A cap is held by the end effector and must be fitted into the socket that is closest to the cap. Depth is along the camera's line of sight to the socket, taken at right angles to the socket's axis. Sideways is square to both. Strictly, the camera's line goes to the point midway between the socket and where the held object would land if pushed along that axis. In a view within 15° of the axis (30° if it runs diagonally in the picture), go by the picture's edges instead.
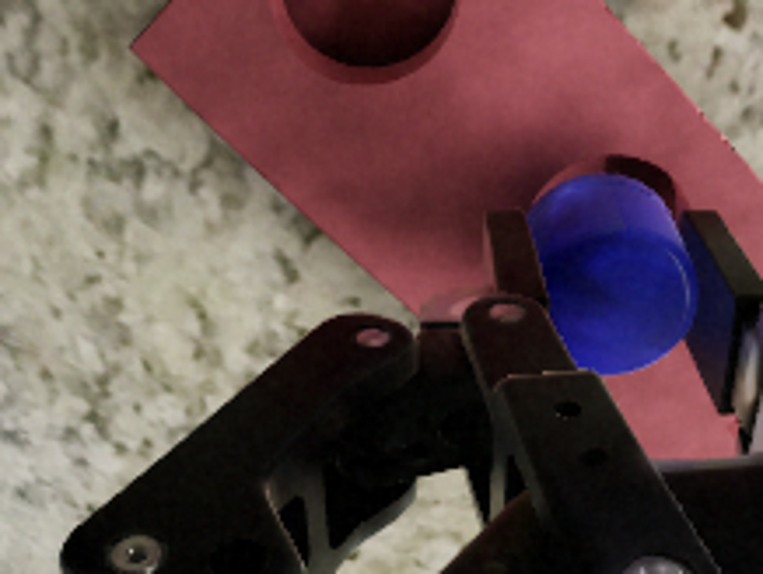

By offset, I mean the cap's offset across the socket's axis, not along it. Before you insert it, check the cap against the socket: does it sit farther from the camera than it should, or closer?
Closer

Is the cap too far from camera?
No

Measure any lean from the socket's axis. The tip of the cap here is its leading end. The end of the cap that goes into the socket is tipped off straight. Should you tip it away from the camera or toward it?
away

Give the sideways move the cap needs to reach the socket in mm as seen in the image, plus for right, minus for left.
+3.0 mm

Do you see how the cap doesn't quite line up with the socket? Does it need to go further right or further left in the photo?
It needs to go further right.
